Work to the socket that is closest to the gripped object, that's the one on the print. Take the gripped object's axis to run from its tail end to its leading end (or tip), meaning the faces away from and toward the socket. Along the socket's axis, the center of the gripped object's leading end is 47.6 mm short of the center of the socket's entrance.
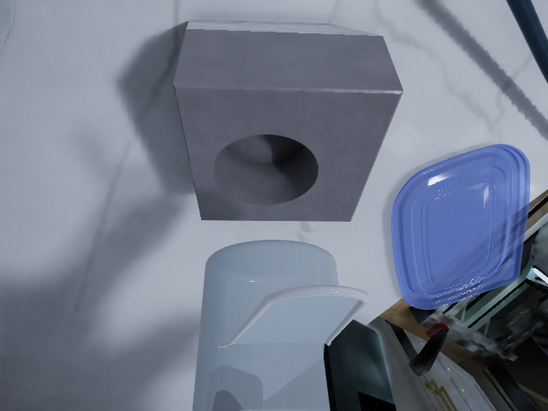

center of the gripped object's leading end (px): [270, 260]
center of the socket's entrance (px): [265, 173]
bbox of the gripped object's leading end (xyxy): [207, 237, 333, 277]
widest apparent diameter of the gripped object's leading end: 126 px
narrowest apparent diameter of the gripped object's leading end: 40 px
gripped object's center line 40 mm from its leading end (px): [272, 387]
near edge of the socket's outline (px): [264, 134]
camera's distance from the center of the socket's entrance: 16.2 cm
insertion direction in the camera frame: [-0.02, -0.81, 0.59]
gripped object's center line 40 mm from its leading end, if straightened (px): [272, 385]
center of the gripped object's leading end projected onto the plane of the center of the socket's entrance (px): [269, 161]
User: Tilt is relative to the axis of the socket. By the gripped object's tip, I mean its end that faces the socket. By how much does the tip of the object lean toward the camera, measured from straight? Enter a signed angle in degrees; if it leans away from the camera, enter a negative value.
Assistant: 9°
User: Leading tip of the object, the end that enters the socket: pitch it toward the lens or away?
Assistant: Away
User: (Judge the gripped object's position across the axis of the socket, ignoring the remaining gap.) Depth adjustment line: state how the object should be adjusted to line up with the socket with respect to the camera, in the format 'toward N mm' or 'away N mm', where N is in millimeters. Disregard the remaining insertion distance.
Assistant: away 8.1 mm
